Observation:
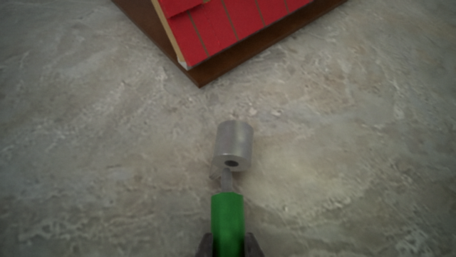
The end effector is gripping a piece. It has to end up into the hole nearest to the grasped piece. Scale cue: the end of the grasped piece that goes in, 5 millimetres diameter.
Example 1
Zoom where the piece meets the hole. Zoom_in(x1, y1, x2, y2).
zoom_in(160, 140, 270, 250)
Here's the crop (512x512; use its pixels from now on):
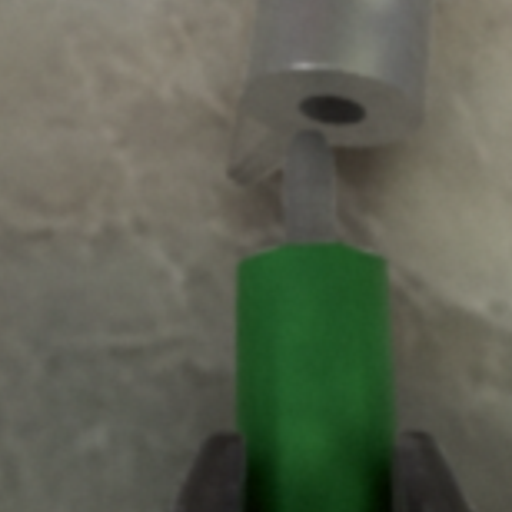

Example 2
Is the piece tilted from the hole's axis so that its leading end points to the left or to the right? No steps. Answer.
left

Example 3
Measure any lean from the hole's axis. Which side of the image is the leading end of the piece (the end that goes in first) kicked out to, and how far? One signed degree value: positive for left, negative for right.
8°

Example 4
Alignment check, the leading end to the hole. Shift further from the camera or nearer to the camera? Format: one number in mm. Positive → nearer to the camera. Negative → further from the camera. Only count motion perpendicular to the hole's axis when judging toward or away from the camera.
0

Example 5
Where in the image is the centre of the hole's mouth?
[332, 110]

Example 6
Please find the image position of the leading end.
[308, 133]

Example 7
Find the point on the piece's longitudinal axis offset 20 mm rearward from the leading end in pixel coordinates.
[313, 336]

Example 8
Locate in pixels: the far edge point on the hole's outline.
[330, 124]

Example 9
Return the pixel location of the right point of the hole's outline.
[366, 115]

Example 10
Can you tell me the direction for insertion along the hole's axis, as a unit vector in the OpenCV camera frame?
[0.12, -0.84, 0.53]

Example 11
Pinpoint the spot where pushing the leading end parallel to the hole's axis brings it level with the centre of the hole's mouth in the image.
[311, 109]
